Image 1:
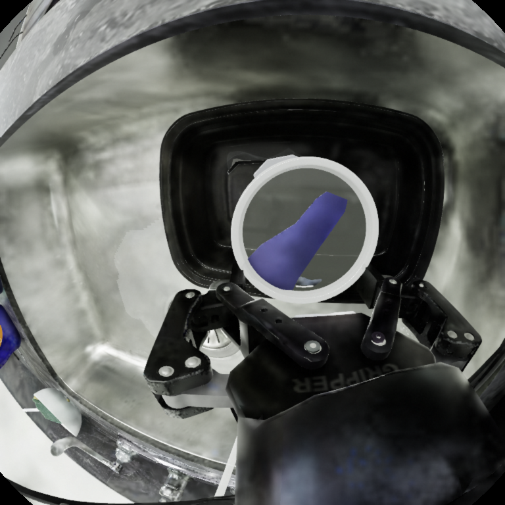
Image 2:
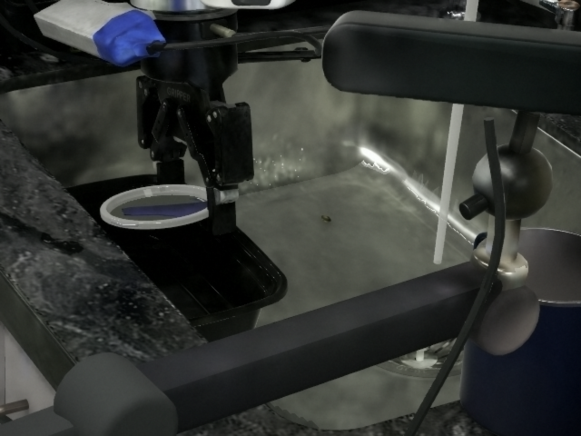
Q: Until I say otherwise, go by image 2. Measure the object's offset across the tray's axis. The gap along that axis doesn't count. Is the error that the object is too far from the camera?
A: Yes

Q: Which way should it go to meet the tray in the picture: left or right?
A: Left

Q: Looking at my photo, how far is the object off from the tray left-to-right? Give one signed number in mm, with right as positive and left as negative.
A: +9.9 mm

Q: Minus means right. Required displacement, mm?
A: 9.9 mm

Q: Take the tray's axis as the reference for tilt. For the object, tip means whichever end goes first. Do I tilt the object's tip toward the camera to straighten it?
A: No.

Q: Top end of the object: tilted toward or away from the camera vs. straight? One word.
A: away

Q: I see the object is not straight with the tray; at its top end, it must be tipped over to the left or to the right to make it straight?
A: It must be tipped to the right.
